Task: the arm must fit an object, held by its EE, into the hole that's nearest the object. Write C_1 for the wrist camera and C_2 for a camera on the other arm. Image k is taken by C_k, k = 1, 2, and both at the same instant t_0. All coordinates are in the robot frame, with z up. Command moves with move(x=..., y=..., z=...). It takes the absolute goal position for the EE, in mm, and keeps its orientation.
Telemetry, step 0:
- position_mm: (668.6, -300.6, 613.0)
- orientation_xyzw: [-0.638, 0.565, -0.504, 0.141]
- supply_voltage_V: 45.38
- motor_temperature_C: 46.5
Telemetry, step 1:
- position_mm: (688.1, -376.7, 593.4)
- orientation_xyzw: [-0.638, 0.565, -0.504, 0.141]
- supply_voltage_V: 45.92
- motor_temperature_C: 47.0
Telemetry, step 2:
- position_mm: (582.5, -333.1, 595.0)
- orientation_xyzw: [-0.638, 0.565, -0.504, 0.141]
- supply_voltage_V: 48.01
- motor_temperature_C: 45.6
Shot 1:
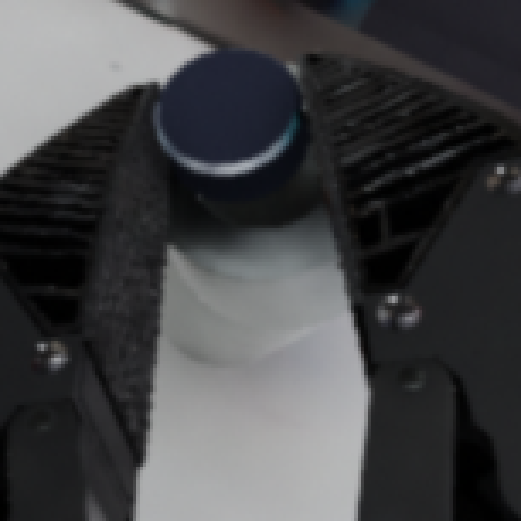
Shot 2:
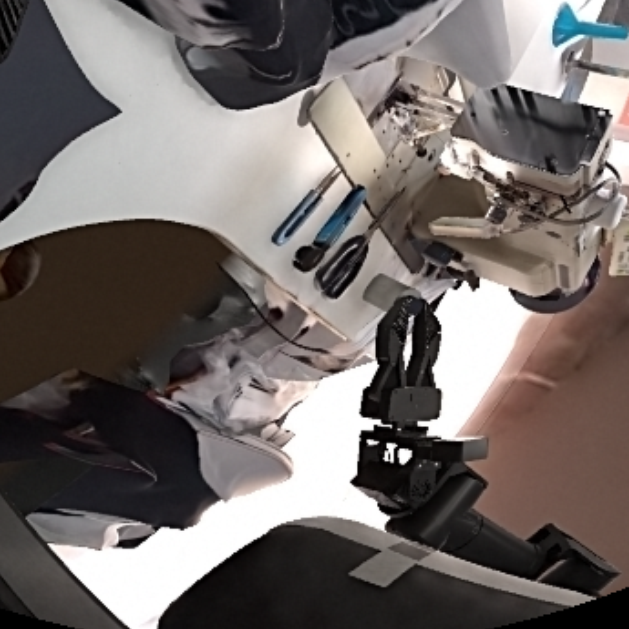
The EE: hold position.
move(x=582.5, y=-333.1, z=595.0)
